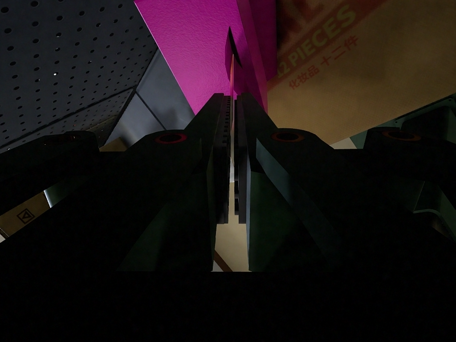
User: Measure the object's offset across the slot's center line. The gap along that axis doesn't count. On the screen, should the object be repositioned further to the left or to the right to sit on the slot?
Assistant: It should be repositioned further to the left.
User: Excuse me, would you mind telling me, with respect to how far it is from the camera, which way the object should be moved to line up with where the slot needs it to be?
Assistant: Nearer the camera
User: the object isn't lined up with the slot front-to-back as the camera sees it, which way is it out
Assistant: back, away from the camera
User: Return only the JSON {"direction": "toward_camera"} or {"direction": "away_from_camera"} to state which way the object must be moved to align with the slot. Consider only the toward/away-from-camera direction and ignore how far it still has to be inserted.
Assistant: {"direction": "toward_camera"}
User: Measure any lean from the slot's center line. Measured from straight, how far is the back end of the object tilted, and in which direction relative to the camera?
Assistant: 3.8°, toward the camera
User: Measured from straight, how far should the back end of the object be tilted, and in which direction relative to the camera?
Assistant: 3.8°, away from the camera
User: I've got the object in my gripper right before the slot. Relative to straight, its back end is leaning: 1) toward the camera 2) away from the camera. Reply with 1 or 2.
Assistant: 1
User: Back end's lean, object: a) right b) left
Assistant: a
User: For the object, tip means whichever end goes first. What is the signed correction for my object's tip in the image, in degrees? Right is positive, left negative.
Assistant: 3.0°
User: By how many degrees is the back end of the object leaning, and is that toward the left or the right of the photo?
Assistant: 3.0°, toward the right.
